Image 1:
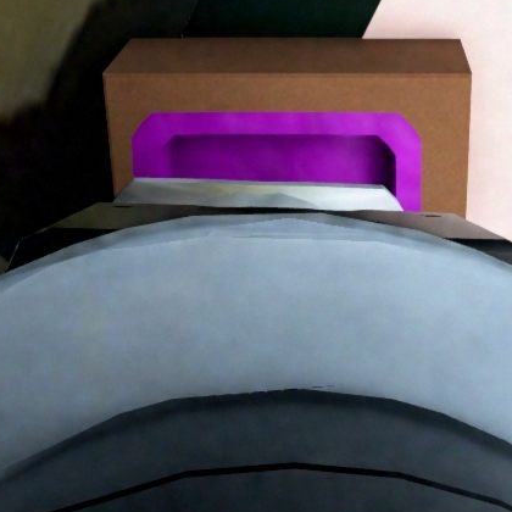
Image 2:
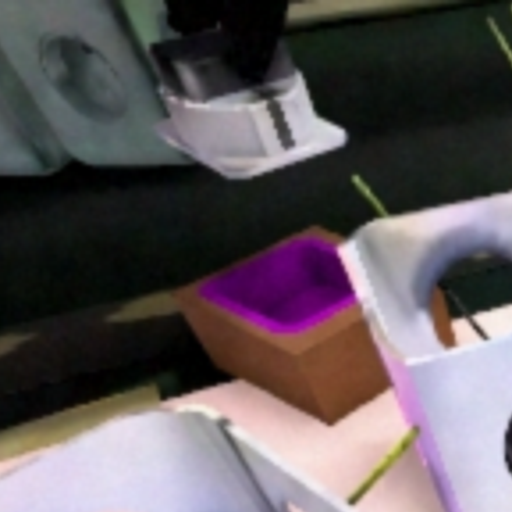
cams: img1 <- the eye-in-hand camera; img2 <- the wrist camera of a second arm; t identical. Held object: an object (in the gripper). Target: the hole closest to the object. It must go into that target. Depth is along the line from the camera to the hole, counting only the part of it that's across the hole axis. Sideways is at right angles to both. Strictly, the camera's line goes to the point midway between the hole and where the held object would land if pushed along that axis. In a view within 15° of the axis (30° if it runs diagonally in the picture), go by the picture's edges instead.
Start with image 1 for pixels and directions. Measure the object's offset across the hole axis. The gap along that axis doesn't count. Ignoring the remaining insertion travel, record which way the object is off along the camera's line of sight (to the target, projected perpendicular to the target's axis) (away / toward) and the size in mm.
Toward, 8.1 mm
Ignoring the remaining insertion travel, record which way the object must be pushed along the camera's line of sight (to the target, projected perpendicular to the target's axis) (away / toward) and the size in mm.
Away, 8.1 mm
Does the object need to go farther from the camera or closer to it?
Farther from the camera, by 8.1 mm.
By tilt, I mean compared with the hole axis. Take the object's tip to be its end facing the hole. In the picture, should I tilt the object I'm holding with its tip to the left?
No
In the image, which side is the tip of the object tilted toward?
Left
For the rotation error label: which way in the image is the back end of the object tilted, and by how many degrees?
Right, 4.0°
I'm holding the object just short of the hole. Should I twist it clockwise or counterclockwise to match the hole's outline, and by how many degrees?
Counterclockwise, 3.5 degrees.
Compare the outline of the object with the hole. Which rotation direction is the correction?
Counterclockwise
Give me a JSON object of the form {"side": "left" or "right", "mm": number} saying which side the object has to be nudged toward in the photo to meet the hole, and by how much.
{"side": "right", "mm": 2.1}
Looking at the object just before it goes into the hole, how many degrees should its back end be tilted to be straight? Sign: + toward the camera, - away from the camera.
-1.6°
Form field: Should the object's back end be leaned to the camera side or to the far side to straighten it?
The back end should be leaned 1.6° to the far side.
